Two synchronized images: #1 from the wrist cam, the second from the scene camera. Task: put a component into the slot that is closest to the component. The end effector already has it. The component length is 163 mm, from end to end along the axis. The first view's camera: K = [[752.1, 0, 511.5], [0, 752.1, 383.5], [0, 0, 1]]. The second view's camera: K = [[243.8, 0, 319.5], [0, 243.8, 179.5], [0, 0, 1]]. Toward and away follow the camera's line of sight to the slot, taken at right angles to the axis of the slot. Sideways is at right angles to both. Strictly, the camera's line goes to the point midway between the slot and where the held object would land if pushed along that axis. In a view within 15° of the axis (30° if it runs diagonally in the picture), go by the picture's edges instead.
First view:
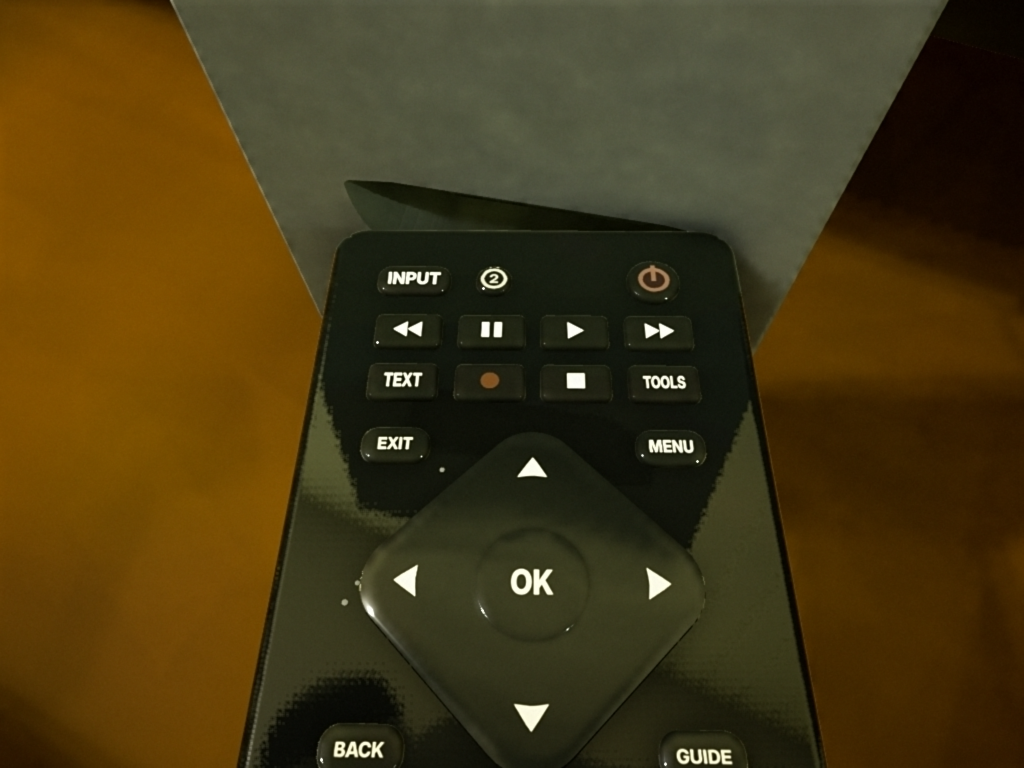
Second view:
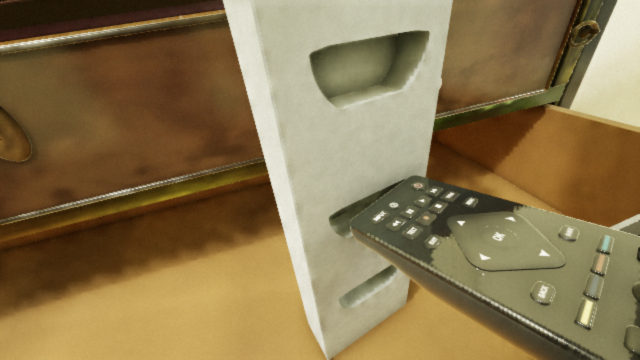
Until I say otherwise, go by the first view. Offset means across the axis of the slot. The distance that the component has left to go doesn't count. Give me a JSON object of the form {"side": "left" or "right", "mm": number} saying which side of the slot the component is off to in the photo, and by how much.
{"side": "right", "mm": 1.6}
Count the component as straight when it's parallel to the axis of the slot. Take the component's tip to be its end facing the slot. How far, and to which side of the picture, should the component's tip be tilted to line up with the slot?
10.3° to the right
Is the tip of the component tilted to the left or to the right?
The tip is tilted to the left.
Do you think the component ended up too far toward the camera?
Yes
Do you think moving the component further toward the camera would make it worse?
Yes
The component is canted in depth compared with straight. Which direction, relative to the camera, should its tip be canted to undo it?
Toward the camera
